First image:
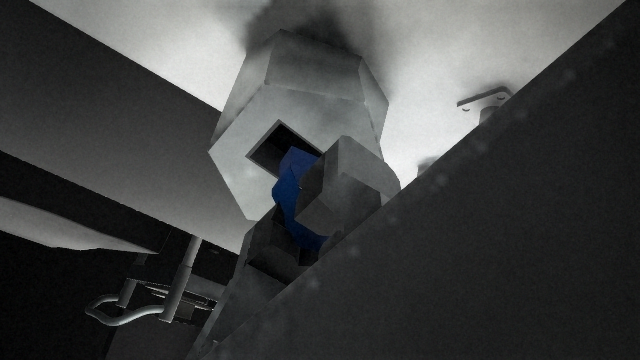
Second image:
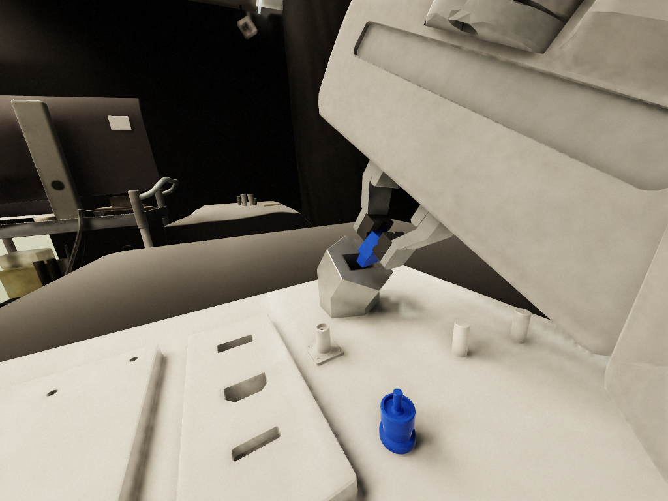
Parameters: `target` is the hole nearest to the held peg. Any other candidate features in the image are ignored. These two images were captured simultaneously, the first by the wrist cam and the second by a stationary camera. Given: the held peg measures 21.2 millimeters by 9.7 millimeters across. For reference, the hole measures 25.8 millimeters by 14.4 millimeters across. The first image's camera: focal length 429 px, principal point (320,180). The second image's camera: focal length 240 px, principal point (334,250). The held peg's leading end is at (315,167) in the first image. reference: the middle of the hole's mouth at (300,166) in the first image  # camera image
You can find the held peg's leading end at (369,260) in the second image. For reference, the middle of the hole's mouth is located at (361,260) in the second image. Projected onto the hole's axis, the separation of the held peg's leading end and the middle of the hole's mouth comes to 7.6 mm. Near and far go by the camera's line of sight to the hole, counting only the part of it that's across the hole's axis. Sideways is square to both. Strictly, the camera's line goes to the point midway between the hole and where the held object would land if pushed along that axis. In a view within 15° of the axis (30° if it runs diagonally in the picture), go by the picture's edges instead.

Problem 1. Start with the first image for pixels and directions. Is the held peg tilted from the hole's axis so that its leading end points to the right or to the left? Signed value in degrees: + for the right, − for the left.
-3
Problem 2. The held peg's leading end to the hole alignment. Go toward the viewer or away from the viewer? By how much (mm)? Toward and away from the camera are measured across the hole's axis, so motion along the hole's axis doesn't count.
4.5 mm away
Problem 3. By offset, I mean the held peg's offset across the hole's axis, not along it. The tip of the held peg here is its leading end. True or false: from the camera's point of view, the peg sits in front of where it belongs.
True
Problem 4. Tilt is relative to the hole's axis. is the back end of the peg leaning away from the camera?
yes
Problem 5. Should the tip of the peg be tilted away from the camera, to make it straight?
Yes
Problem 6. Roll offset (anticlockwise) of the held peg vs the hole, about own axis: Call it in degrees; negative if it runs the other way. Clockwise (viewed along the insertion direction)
+10
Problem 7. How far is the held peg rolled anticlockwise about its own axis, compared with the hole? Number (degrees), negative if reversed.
+10
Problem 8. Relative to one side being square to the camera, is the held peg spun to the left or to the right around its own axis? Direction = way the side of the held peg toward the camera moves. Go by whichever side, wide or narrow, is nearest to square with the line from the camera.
Right
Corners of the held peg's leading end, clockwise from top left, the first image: (291,145), (350,171), (337,187), (279,163)
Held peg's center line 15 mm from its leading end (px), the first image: (319,207)
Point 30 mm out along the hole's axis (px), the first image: (297,236)
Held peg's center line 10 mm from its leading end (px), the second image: (374,250)
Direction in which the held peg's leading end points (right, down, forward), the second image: [-0.23, 0.70, 0.68]
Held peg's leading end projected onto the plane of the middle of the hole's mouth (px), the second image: (364,267)
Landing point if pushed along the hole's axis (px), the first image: (315,153)
